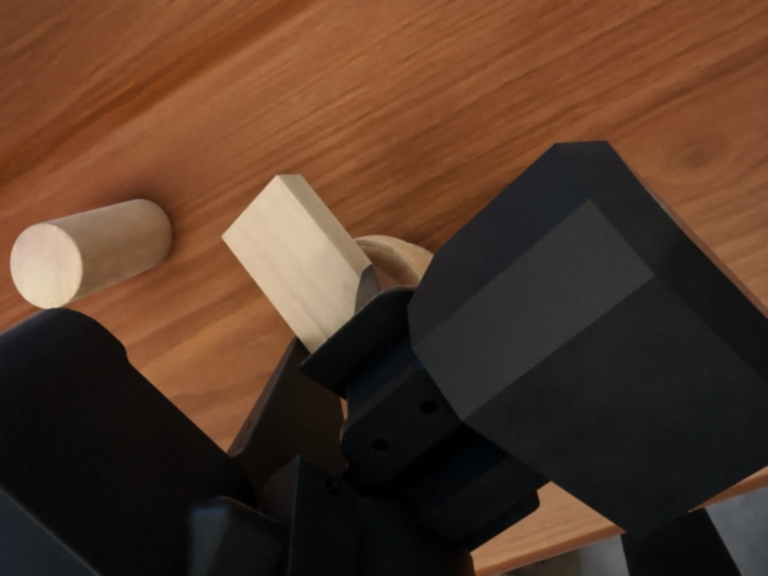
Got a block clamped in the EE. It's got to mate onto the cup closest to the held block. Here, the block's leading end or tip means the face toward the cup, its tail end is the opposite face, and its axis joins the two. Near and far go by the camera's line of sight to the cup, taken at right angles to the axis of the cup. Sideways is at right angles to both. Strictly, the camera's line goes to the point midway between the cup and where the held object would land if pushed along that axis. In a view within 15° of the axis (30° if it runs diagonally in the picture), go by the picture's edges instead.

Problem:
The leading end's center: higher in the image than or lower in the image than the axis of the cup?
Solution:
higher

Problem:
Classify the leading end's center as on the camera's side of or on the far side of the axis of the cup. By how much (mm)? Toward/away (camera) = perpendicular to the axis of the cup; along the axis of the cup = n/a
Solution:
camera's side, 0.3 mm

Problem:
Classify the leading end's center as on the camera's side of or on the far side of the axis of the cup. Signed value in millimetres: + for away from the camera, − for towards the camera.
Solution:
-0.3

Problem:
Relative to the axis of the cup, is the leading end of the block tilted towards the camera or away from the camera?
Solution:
towards

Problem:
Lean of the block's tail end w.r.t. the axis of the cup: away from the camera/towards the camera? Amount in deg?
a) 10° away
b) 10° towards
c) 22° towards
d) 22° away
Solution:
a

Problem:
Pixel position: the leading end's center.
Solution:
(357, 310)

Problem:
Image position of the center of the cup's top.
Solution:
(362, 310)

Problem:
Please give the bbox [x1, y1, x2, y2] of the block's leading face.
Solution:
[246, 173, 481, 448]

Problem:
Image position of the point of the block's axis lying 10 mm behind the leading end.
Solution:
(342, 316)

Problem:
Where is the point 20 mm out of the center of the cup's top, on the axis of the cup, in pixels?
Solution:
(344, 318)

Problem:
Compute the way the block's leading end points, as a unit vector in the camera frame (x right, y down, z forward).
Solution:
[0.40, -0.15, 0.90]

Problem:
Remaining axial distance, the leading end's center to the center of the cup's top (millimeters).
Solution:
6.3 mm

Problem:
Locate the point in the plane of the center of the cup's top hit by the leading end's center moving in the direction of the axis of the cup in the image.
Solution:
(362, 308)

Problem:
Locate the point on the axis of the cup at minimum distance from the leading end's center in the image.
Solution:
(357, 312)

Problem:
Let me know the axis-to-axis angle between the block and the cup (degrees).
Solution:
10°

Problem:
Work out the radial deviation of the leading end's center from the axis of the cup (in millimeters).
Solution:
0.7 mm
